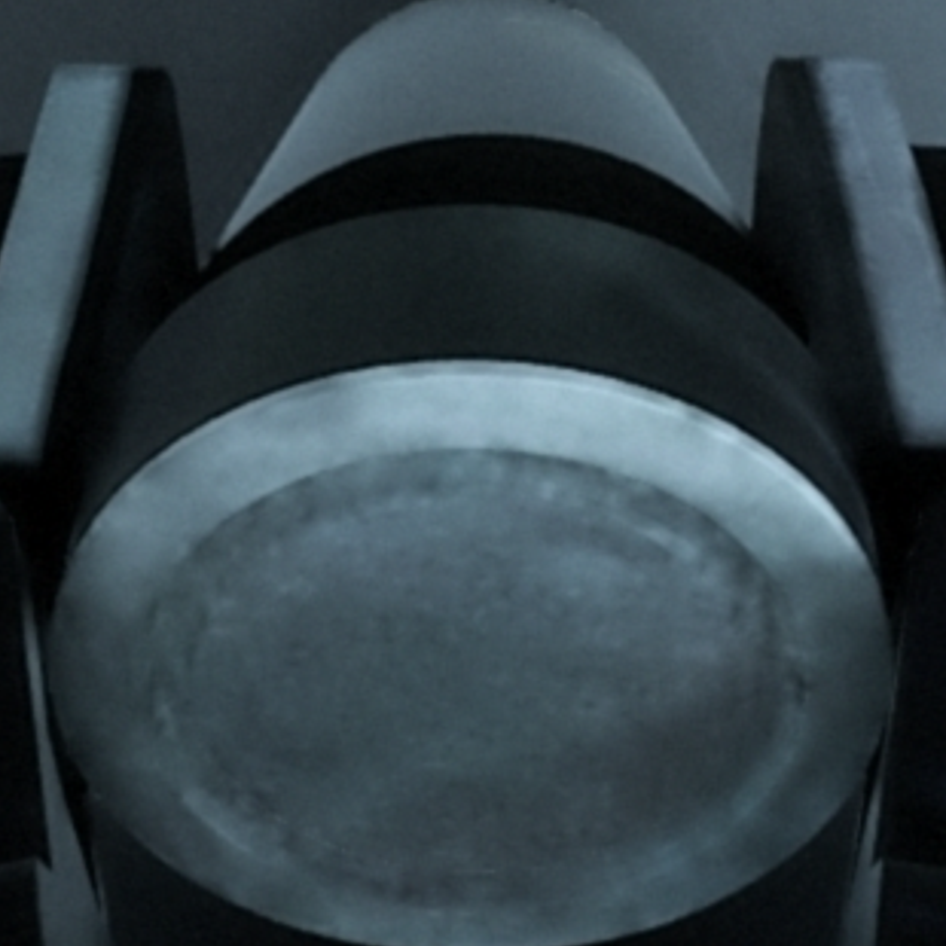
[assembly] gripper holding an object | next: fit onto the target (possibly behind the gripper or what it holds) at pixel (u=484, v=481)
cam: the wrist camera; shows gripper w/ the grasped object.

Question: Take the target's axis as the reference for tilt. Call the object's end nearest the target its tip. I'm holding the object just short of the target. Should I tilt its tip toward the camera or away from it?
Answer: Away from the camera.
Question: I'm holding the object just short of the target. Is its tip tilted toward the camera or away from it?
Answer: Toward the camera.
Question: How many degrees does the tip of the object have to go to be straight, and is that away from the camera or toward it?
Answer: 21°, away from the camera
